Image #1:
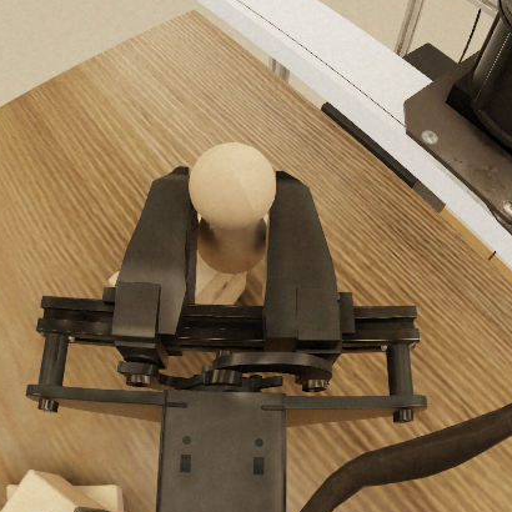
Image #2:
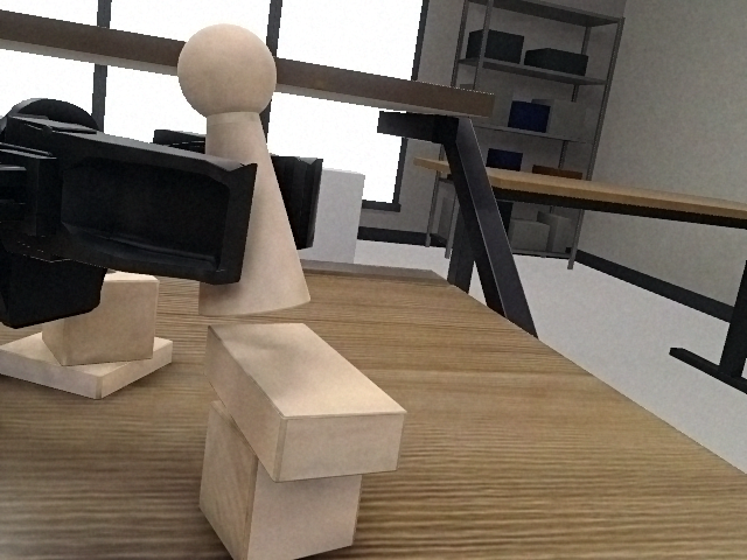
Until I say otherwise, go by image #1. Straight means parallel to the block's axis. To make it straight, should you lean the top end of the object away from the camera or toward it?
away
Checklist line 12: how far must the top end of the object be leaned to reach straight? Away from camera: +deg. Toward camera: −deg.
15.0°
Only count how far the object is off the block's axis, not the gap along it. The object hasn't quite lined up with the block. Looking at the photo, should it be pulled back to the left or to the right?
It should be pulled back to the left.
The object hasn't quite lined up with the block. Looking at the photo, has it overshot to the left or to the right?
It has overshot to the right.
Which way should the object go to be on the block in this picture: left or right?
left
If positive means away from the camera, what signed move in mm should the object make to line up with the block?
+5.7 mm
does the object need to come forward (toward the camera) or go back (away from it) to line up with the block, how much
back, 5.7 mm
